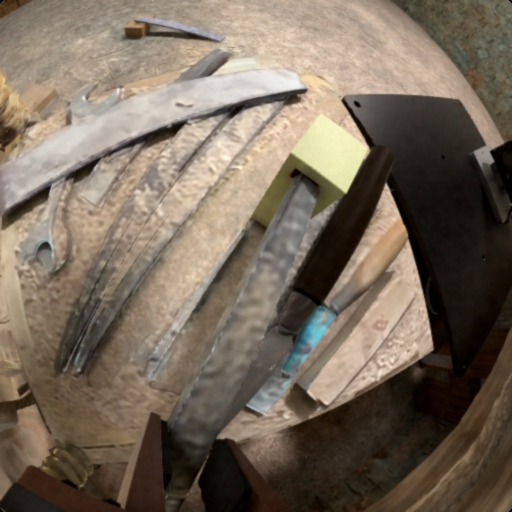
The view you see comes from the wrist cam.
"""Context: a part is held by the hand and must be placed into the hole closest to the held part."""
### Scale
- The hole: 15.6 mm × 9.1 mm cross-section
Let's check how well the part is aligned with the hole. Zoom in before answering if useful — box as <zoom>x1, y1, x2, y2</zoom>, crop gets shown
<zoom>220, 140, 350, 270</zoom>
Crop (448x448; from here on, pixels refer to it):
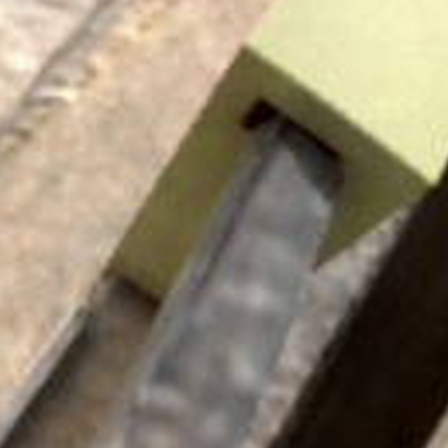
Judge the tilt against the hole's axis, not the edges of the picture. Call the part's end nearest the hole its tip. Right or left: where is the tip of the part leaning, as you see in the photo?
left
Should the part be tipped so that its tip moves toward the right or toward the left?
Its tip should move toward the right.
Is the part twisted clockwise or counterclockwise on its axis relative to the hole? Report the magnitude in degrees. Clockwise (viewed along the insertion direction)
Clockwise, 15°
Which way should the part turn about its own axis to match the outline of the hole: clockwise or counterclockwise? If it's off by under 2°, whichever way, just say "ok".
Counterclockwise
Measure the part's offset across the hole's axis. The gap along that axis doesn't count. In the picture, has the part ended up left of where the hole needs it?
No
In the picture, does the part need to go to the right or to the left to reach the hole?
It needs to go to the left.
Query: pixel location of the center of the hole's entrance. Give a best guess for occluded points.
[292, 141]
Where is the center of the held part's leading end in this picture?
[300, 148]
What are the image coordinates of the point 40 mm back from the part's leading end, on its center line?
[201, 376]
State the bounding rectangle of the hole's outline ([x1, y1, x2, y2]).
[239, 96, 347, 184]
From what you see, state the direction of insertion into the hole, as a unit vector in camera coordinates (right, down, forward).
[0.53, -0.81, 0.26]
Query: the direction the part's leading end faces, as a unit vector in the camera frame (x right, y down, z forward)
[0.41, -0.86, 0.31]
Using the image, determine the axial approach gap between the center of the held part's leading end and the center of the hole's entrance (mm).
1 mm
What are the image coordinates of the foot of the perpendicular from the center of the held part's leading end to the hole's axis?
[291, 144]
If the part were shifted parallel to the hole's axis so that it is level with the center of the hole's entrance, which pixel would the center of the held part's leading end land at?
[302, 146]
